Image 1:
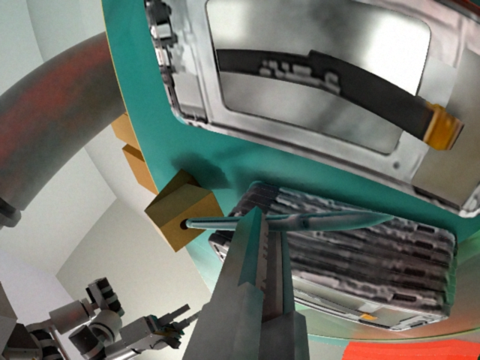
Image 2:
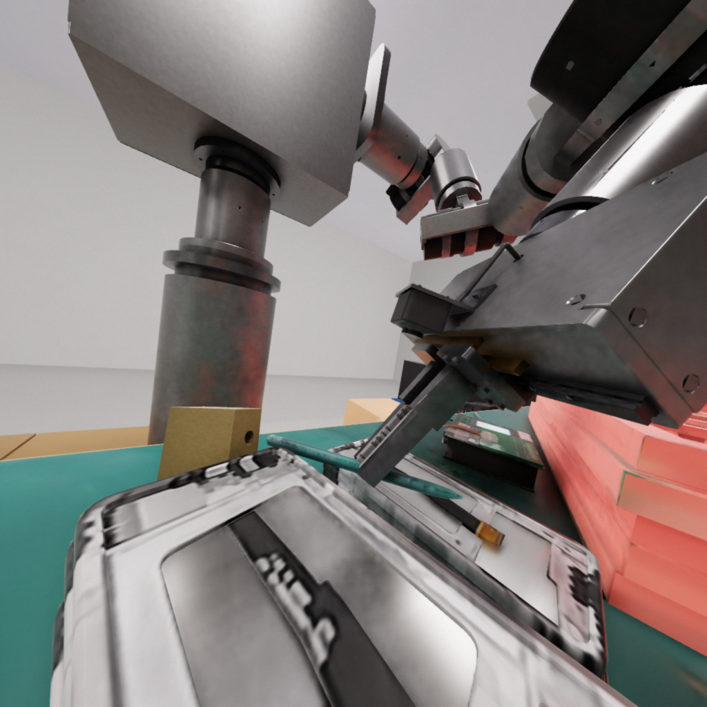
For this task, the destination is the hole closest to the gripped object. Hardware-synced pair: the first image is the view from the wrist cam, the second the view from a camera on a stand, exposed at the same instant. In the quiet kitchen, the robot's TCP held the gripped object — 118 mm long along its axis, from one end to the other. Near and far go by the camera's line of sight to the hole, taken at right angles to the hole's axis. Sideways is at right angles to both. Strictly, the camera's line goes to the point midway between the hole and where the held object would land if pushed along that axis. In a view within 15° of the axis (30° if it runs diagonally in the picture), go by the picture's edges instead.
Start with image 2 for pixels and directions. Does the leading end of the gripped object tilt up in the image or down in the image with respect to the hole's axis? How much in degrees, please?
up, 11°
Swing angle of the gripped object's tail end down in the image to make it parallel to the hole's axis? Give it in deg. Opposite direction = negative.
-11
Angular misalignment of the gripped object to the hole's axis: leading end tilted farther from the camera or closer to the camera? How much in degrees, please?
closer, 12°
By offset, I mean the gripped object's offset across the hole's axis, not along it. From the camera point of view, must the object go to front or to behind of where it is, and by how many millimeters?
To front, 5 mm
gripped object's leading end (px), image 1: (188, 222)
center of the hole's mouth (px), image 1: (185, 224)
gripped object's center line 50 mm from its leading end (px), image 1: (240, 223)
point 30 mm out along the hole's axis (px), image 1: (204, 238)
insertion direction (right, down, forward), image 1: [-0.61, -0.10, 0.79]
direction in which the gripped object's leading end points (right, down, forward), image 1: [-0.69, 0.15, 0.71]
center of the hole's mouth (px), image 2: (249, 437)
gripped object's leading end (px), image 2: (268, 439)
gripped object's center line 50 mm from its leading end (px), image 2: (343, 462)
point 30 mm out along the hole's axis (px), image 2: (291, 441)
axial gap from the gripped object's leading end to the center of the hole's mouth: 10 mm
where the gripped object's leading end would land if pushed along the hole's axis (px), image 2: (254, 438)
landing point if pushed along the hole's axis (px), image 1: (183, 218)
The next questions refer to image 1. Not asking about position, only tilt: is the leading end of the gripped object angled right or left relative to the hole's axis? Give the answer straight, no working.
left
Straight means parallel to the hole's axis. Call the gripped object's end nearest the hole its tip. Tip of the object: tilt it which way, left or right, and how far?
8° to the right
